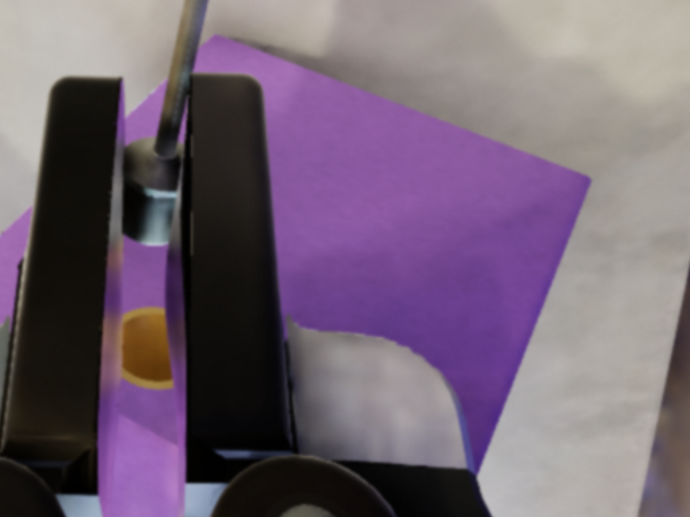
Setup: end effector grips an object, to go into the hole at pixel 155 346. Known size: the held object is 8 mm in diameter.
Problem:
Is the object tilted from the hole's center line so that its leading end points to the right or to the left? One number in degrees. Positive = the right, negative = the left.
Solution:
-4

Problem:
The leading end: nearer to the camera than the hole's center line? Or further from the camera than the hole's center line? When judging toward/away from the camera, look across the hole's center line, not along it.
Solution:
Nearer

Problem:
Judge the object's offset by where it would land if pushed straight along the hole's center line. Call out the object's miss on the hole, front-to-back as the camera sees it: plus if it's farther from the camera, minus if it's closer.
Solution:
-7.4 mm

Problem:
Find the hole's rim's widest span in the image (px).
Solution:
86

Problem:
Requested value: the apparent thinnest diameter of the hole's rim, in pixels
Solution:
67

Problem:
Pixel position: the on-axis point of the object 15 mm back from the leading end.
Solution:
(174, 103)

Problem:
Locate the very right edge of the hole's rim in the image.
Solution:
(198, 351)

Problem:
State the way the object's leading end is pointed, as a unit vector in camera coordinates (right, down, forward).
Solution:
[-0.15, 0.78, 0.60]

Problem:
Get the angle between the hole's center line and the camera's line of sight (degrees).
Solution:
40

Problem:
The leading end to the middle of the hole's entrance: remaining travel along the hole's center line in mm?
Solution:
27.6 mm

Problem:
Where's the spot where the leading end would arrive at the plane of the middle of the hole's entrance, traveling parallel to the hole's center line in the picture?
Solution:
(131, 394)

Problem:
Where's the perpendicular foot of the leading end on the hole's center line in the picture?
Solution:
(176, 176)
